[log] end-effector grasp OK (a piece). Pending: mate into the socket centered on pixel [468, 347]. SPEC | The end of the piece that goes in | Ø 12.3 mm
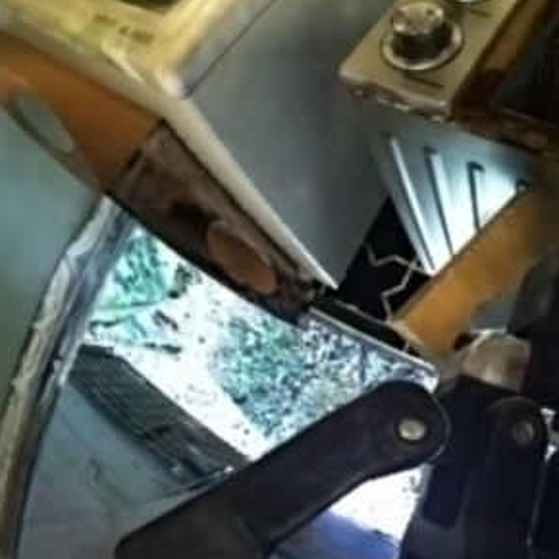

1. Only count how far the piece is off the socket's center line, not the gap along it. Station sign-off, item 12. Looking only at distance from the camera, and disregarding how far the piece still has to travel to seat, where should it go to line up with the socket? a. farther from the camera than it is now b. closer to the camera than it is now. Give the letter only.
a

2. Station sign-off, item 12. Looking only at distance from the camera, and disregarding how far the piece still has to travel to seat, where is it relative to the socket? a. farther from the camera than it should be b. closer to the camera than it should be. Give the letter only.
b

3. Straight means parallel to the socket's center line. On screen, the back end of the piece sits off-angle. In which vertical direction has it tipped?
Up

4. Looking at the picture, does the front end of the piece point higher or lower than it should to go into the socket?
lower

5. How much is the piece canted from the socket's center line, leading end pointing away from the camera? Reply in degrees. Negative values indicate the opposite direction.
2

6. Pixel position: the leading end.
(477, 320)

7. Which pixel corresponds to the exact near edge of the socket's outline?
(453, 347)

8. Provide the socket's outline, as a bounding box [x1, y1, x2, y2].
[453, 331, 482, 362]

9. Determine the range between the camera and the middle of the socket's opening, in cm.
21.2 cm

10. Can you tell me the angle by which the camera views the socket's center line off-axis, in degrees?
21°

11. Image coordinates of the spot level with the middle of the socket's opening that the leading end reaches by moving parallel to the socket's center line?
(449, 323)

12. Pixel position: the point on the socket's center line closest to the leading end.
(499, 348)
